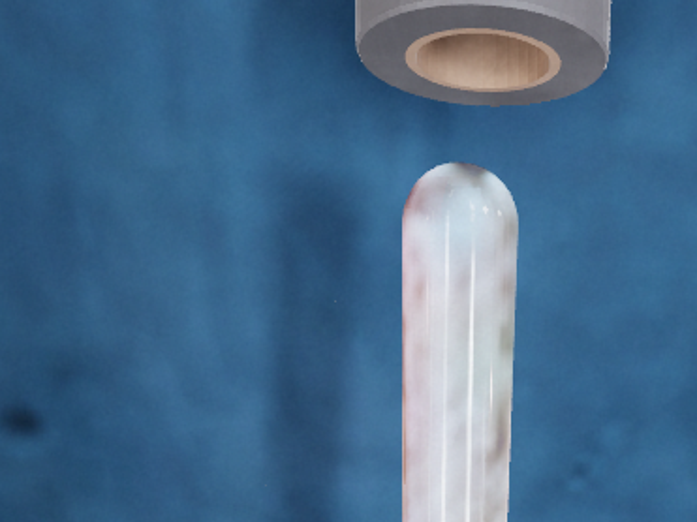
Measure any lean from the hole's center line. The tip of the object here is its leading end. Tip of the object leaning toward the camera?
Yes

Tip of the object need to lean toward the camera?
No

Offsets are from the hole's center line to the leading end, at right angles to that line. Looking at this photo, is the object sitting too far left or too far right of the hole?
It's sitting too far left.

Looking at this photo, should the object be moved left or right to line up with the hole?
It should be moved right.
